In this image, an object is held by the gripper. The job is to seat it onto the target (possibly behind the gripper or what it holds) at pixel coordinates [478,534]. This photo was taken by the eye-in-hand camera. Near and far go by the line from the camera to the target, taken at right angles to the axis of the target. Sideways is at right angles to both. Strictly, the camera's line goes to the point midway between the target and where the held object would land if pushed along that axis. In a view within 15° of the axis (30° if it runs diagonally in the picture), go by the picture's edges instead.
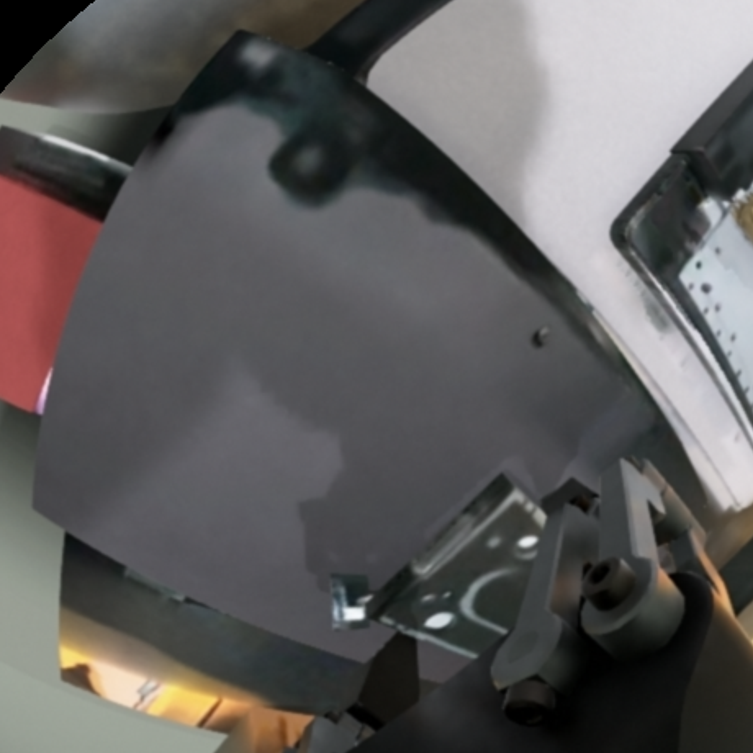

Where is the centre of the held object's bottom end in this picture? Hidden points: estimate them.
(503, 591)
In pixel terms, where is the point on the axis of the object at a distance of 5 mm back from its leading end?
(507, 599)
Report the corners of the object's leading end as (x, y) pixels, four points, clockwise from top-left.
(365, 602), (501, 471), (608, 576), (504, 666)
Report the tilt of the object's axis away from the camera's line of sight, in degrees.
50
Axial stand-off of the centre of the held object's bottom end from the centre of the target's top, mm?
6.5 mm
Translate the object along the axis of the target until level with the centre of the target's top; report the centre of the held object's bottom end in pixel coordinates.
(497, 580)
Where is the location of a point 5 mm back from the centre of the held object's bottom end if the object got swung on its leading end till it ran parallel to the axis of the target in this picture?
(507, 599)
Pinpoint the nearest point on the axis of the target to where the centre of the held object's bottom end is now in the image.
(484, 545)
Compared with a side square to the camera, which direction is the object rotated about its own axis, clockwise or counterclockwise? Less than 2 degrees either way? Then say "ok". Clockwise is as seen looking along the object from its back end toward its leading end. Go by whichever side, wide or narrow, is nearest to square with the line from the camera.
counterclockwise
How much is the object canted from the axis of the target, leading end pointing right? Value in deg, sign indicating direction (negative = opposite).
-2
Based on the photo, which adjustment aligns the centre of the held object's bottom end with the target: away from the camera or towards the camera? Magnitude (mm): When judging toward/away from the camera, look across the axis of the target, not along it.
31.5 mm towards
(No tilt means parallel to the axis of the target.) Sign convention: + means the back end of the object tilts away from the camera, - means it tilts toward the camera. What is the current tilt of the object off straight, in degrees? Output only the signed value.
-5
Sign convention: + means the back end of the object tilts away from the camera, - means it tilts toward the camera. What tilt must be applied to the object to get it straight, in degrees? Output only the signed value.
+5
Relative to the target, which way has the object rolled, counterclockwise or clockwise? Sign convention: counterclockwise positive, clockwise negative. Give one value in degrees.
-2
